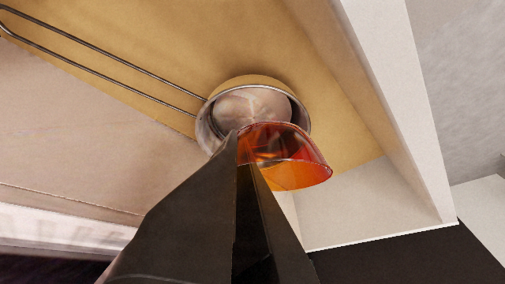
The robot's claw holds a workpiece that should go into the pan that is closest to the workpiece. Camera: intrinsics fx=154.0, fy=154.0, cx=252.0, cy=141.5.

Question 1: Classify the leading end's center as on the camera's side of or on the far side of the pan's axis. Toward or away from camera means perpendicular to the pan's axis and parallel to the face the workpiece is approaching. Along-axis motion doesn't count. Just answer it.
camera's side
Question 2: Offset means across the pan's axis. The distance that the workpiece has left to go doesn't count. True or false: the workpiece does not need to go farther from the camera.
False
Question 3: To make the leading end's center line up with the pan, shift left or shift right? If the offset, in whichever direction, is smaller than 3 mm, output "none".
left
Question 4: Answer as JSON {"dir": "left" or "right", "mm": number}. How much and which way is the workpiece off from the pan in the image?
{"dir": "right", "mm": 12.0}
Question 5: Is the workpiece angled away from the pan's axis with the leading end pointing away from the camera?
no
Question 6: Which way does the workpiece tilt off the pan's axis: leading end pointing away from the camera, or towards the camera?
towards
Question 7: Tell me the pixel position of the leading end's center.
(267, 138)
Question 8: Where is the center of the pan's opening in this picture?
(253, 139)
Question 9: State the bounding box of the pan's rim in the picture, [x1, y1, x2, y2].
[197, 88, 307, 170]
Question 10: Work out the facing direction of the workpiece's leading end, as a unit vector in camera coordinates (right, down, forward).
[-0.02, -0.88, 0.48]
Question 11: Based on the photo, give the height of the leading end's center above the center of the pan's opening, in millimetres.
10.3
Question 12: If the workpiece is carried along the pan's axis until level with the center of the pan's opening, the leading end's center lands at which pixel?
(266, 130)
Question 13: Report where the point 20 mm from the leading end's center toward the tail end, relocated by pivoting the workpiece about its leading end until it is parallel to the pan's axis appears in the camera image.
(270, 158)
